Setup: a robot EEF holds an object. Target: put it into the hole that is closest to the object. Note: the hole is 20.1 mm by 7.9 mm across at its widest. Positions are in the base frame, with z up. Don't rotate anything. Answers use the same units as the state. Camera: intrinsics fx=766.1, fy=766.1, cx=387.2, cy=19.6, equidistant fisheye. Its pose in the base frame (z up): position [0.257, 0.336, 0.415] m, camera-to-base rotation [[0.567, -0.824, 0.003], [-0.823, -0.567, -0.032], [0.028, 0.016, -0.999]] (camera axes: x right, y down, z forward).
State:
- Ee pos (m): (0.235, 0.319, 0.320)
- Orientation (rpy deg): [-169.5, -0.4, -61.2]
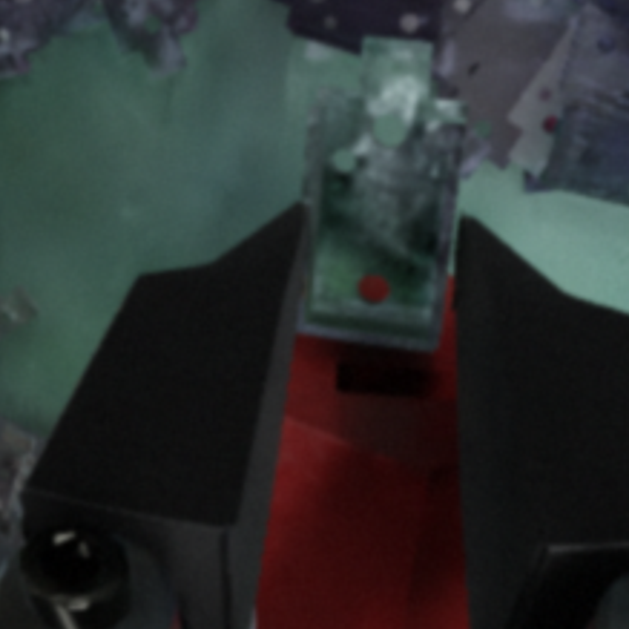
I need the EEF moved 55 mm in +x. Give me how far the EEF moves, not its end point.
(0.055, 0.000, 0.000)
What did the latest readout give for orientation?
[-169.5, -0.4, -61.2]
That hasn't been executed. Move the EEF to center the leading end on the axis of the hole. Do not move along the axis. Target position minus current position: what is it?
(0.003, -0.006, 0.004)
